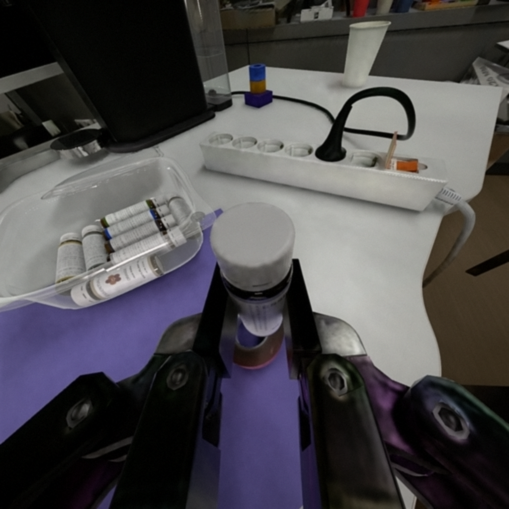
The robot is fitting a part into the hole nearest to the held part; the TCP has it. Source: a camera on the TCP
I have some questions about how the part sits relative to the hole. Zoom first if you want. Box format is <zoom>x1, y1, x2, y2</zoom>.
<zoom>210, 200, 370, 360</zoom>
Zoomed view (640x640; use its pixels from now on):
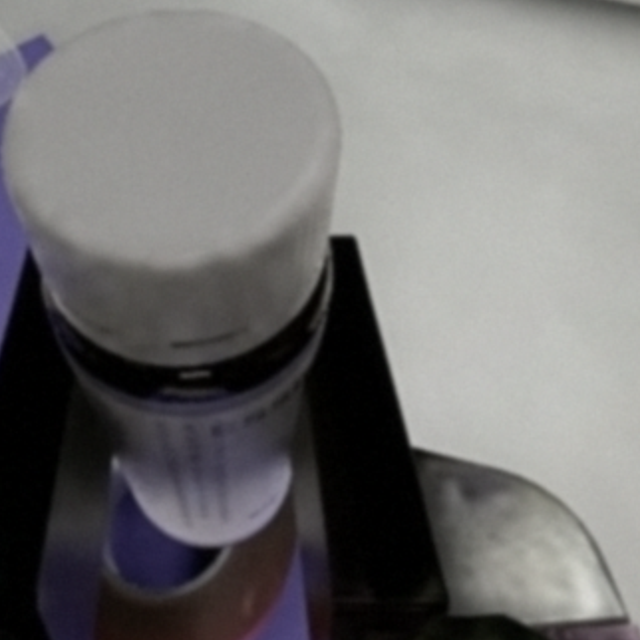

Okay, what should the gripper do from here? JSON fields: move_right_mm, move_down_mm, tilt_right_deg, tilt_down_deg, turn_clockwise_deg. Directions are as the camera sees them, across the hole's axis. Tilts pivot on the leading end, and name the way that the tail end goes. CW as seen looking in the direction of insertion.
{"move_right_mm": -10.1, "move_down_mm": -1.2, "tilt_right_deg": 0, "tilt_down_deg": 0, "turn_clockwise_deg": 0}
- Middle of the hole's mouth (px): (162, 510)
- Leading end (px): (210, 466)
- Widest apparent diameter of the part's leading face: 159 px
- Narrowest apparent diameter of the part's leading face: 155 px
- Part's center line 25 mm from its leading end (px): (203, 408)
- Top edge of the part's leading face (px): (208, 391)
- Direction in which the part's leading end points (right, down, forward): [0.07, 0.56, 0.82]
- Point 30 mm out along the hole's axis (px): (145, 465)

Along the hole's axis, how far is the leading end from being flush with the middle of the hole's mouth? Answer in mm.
Hard to tell from nearly end-on: about 27 to 43 mm. A look from the side would settle it.
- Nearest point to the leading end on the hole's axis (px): (142, 459)
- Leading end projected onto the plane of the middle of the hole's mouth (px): (215, 516)
